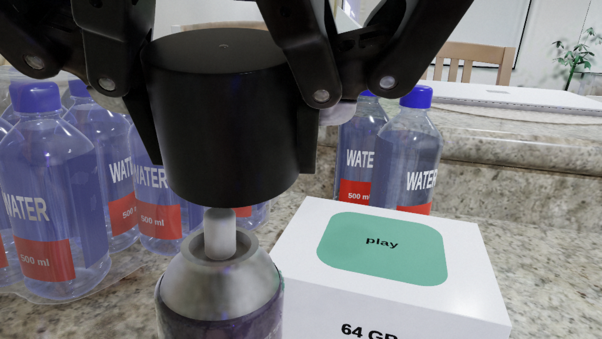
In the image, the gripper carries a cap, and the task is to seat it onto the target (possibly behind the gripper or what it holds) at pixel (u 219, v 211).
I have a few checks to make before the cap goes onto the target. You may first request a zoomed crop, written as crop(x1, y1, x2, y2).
crop(130, 0, 370, 240)
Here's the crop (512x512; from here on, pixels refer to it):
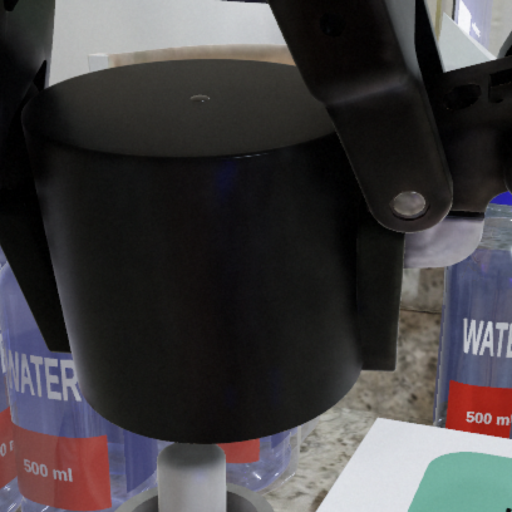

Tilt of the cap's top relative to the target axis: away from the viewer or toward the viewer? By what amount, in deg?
Toward, 13 deg

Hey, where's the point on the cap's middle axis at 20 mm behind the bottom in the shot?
x=214, y=256

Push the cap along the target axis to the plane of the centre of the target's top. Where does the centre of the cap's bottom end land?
x=224, y=426

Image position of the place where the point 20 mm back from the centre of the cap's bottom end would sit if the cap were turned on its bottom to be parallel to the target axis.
x=222, y=247

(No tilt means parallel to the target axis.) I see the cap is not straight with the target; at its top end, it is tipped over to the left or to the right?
It is tipped to the left.

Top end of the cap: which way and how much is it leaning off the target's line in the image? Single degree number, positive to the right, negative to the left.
-4°

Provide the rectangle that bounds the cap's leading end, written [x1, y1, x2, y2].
[77, 287, 363, 445]

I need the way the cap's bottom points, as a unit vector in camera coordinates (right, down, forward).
[-0.02, 0.83, 0.56]

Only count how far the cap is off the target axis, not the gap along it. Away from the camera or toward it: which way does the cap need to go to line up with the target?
toward

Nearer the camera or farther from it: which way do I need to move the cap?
Nearer the camera.

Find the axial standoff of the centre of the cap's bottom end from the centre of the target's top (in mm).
14.4 mm

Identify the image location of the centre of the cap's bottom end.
x=223, y=355

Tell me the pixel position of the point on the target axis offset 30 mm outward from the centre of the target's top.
x=186, y=287

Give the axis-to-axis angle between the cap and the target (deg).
13 deg
